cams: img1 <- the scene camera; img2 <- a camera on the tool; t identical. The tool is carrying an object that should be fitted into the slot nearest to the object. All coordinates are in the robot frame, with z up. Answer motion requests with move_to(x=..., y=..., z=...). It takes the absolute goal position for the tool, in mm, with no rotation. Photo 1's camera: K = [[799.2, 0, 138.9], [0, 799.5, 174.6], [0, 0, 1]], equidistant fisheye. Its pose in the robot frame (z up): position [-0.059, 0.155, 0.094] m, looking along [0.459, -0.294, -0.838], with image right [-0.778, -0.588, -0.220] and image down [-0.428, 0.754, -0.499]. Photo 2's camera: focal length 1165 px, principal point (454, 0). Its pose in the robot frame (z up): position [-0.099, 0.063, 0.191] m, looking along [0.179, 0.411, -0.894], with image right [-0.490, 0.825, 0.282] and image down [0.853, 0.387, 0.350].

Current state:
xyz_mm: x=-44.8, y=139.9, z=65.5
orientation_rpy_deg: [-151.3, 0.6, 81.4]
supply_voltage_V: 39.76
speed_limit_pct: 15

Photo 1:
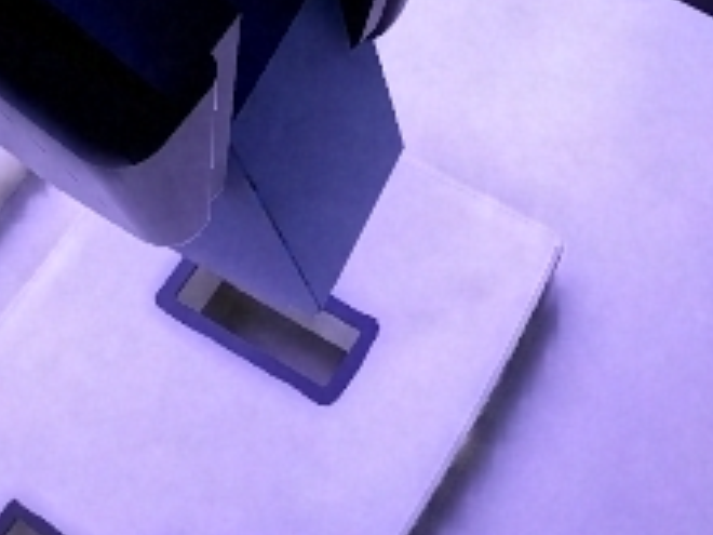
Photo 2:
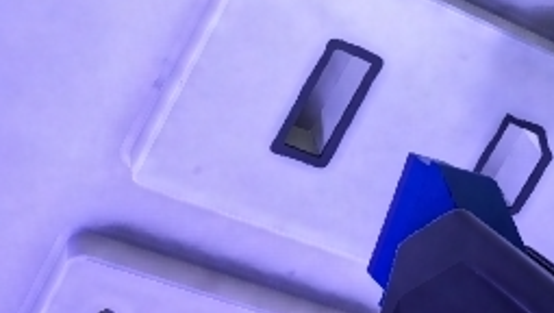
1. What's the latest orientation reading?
[-151.3, 0.6, 81.4]

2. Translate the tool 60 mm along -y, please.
move_to(x=-44.8, y=79.9, z=65.5)
